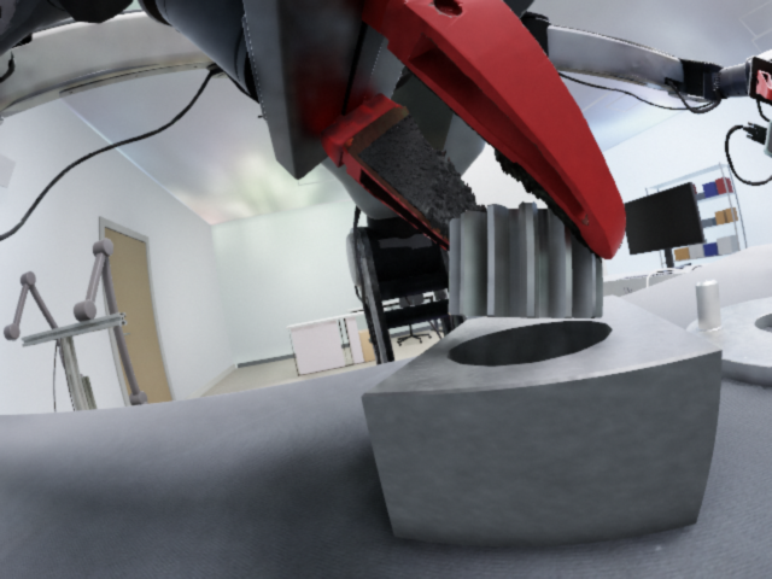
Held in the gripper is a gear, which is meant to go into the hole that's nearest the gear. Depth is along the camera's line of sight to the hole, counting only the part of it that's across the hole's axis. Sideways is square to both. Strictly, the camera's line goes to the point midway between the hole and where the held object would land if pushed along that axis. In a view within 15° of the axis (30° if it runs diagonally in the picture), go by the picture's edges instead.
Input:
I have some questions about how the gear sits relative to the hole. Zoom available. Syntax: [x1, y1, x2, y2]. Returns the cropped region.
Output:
[360, 150, 630, 420]
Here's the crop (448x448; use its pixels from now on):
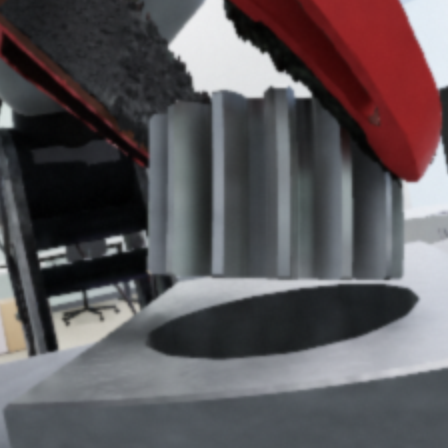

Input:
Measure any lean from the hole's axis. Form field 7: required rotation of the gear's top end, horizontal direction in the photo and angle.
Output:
Left, 11°

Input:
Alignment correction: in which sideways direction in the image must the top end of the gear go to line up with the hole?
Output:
Left

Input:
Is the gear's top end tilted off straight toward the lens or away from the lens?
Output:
Away from the lens, 7 degrees.

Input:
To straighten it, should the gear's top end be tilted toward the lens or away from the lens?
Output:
Toward the lens, 7 degrees.
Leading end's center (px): (274, 276)
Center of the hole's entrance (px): (281, 315)
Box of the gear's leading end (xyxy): [147, 273, 403, 280]
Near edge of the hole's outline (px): (286, 353)
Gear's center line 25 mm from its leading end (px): (274, 125)
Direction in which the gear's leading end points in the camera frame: [-0.03, 1.00, -0.05]
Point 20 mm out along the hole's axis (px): (262, 194)
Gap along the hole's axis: 6.6 mm
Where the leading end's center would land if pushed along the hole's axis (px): (280, 315)
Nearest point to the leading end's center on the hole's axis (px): (275, 276)
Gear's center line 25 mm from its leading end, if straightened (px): (246, 125)
